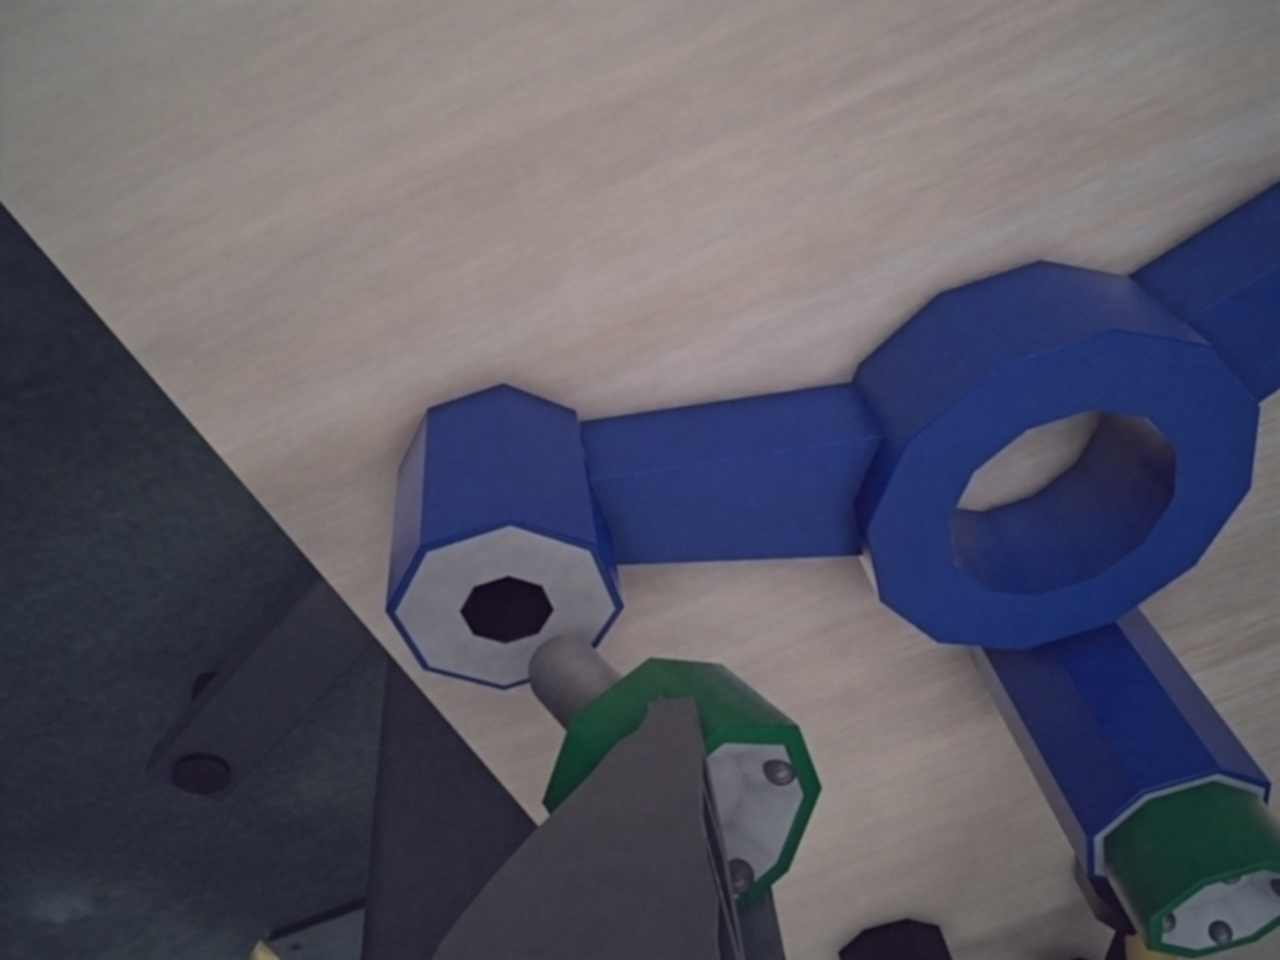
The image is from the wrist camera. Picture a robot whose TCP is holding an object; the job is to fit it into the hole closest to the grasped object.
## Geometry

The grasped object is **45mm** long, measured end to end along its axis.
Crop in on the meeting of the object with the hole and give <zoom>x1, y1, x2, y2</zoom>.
<zoom>400, 440, 750, 790</zoom>
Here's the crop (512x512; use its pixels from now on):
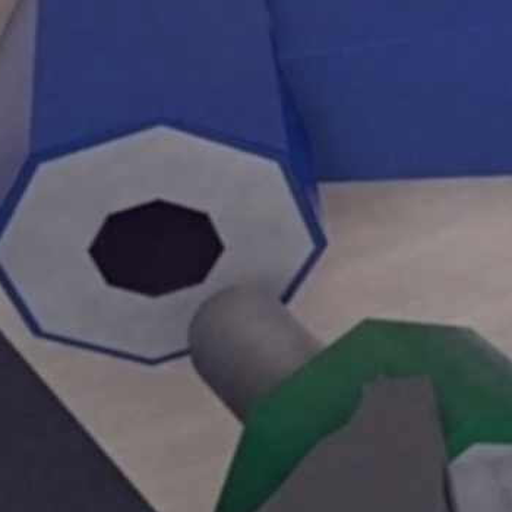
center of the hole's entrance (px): [156, 249]
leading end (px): [226, 325]
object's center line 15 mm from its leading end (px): [295, 395]
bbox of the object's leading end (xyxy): [182, 281, 269, 368]
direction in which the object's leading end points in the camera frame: [-0.52, -0.33, 0.79]
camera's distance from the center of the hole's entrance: 16.9 cm
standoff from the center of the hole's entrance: 10.8 mm
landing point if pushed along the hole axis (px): [220, 255]
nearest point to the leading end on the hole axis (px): [159, 320]

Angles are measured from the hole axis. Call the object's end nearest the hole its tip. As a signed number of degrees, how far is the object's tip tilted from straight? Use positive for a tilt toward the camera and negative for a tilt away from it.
-14°

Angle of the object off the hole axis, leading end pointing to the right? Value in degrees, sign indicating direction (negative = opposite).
-23

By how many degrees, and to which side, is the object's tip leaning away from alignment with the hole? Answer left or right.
23 degrees, left

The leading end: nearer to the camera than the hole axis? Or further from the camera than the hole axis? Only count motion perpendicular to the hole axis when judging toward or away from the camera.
further

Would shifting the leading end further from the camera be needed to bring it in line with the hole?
no
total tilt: 27°
